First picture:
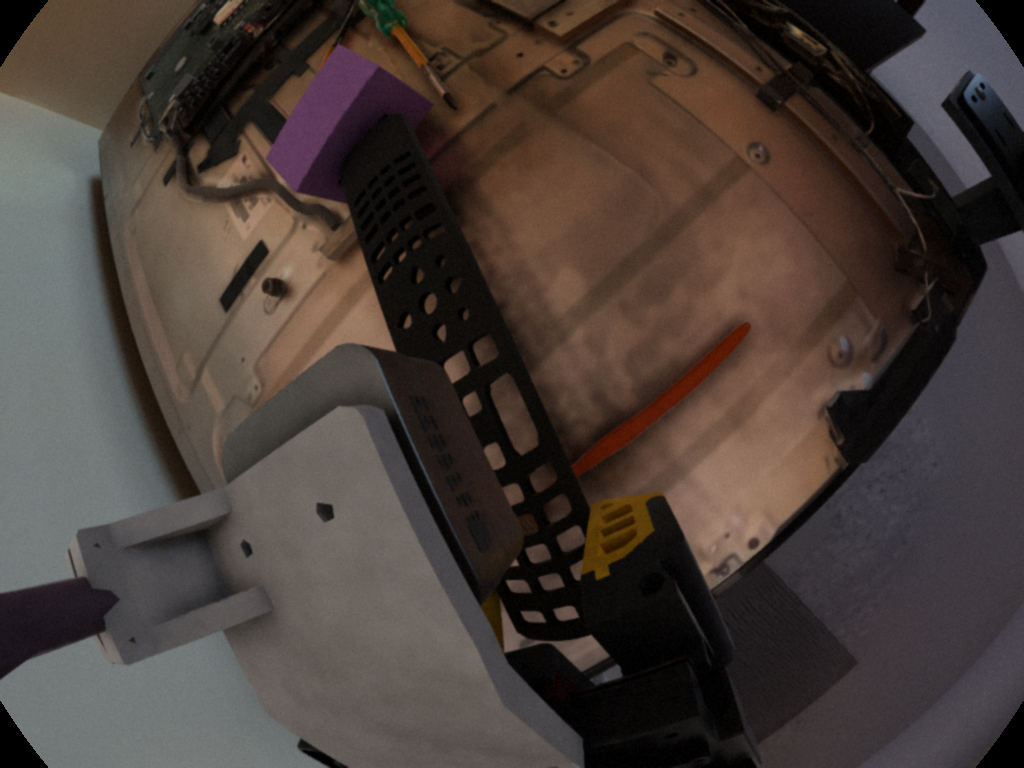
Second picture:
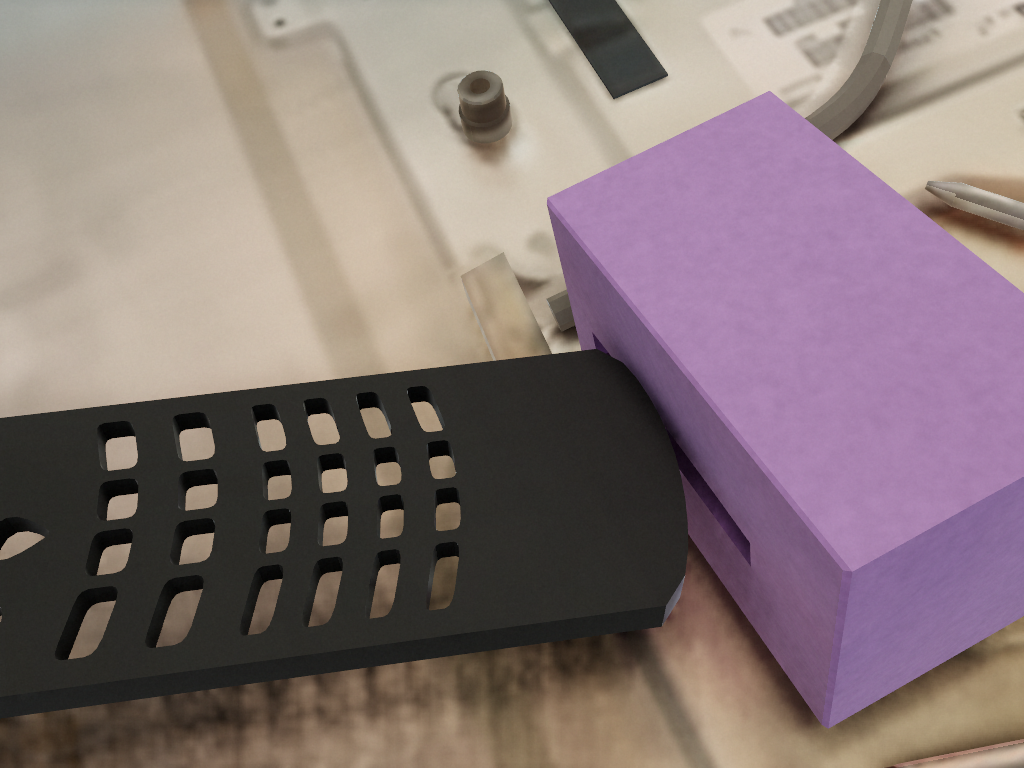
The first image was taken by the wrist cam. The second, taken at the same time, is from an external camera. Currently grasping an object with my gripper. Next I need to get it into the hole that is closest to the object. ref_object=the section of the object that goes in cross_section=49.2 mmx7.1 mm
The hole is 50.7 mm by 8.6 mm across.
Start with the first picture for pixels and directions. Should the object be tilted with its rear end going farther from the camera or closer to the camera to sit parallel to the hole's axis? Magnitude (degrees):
Farther, 8°
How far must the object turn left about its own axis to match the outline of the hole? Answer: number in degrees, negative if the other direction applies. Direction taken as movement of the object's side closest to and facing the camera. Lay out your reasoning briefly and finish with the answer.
Across its leading end, its midline runs from x=352, y=153 to x=384, y=121
Matched to the hole, that would run from x=352, y=153 to x=384, y=121
So it's rolled about 0°
=> 0
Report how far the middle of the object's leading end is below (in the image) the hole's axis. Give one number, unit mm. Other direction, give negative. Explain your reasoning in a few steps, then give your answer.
Leading end at x=368, y=137, hole at x=362, y=151
Gap along the axis ≈ 3.4 mm
Pushed straight in, it lands at x=365, y=135
Its miss has a component of 13.9 px up in the image
Scale that way ≈ 1.77 px/mm
Offset = 13.9 / 1.77 = 7.9 mm
=> -7.9
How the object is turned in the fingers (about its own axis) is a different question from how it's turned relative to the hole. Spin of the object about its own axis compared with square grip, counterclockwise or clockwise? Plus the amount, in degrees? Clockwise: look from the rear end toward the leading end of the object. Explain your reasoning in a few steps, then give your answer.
Across its leading end, its midline runs from x=352, y=153 to x=384, y=121
Square in the fingers, that would run from x=349, y=151 to x=387, y=123
So it's rolled about 11° counterclockwise
=> Counterclockwise, 11°
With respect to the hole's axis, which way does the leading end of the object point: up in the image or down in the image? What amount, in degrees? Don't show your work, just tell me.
Up, 18°
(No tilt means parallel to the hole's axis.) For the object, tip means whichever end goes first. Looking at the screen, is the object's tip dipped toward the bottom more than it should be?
No
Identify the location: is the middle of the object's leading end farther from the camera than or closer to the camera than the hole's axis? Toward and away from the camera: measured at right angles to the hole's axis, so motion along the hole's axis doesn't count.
Closer
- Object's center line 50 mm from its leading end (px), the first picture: x=390, y=197
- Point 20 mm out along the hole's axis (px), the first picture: x=381, y=167
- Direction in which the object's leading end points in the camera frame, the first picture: [-0.40, -0.89, 0.19]
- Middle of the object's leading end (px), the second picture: x=672, y=467
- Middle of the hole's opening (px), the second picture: x=664, y=438
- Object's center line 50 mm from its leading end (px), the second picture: x=355, y=507
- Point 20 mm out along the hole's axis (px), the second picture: x=560, y=492
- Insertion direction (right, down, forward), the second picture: [0.89, -0.45, 0.11]
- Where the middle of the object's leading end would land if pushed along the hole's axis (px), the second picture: x=691, y=457
